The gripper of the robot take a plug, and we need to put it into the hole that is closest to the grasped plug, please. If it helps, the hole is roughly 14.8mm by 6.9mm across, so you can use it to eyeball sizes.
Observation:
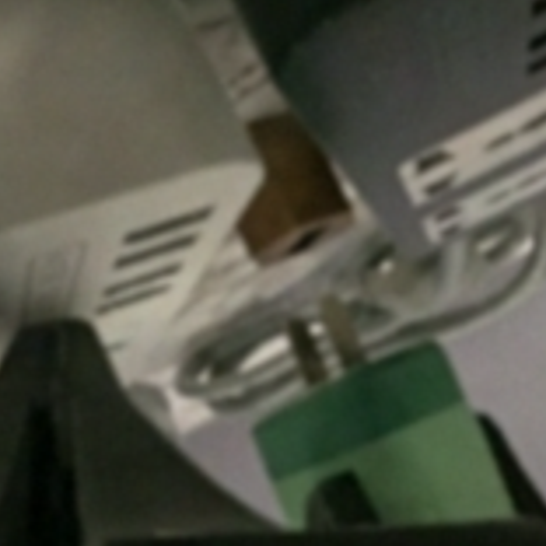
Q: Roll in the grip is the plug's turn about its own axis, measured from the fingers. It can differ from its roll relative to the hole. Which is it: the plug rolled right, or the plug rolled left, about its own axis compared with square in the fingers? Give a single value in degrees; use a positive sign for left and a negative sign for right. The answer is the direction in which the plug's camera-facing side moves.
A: -11

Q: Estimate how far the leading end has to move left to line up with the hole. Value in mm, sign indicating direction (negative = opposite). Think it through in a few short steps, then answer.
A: Leading end at (308, 307), hole at (305, 241)
Gap along the axis ≈ 13.0 mm
Pushed straight in, it lands at (281, 249)
Its miss has a component of 25.3 px left
Scale that way ≈ 4.84 px/mm
Offset = 25.3 / 4.84 = 5.2 mm
Final answer: -5.2

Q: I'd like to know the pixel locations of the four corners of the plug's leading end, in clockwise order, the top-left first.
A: (279, 322), (317, 296), (337, 290), (298, 316)

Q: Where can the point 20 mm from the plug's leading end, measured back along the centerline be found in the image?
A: (347, 398)

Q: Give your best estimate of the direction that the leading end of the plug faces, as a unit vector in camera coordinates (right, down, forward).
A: [-0.35, -0.90, 0.26]

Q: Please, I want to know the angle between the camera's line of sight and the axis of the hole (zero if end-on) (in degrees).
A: 78

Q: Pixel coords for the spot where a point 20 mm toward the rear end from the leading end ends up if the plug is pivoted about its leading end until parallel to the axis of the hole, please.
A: (348, 398)

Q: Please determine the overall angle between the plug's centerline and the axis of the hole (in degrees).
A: 1
